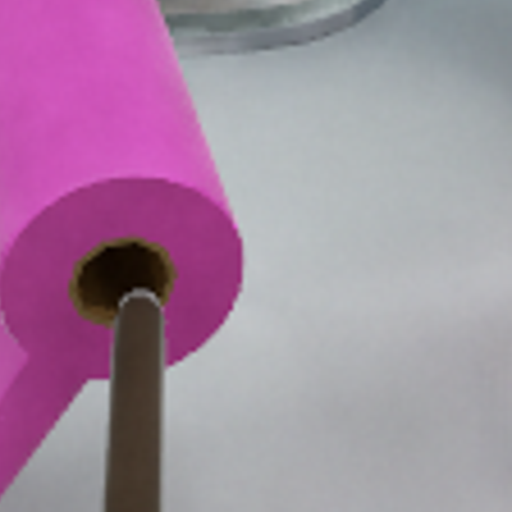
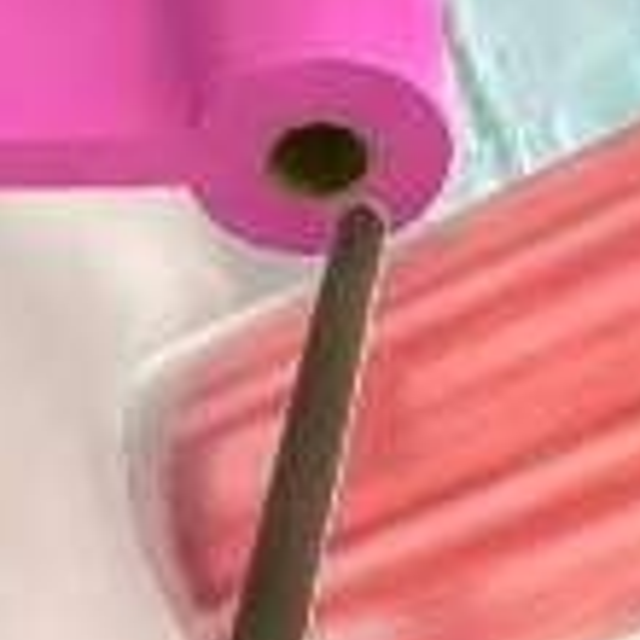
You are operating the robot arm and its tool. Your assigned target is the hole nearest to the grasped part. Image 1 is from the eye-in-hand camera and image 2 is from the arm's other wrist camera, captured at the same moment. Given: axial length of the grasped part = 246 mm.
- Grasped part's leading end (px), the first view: (140, 304)
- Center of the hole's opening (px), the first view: (122, 282)
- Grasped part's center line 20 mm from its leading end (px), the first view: (133, 485)
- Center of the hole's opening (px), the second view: (318, 160)
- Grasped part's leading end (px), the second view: (365, 215)
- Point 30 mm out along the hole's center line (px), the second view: (334, 452)
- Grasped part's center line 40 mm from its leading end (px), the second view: (282, 577)
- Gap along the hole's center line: 8.2 mm
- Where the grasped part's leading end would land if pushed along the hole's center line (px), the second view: (359, 140)
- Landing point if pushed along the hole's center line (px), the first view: (122, 245)

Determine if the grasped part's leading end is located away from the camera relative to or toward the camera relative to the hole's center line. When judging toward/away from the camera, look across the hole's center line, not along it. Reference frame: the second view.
Toward

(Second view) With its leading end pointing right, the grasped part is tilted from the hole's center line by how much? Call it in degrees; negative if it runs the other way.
11

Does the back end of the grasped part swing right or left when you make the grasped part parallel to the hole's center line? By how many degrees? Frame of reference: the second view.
Right, 11 degrees

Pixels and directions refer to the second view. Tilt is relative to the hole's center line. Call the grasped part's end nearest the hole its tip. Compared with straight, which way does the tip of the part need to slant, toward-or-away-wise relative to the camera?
Toward the camera

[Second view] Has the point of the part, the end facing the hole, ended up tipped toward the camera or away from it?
Away from it

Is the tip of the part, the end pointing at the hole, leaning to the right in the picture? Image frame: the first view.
Yes
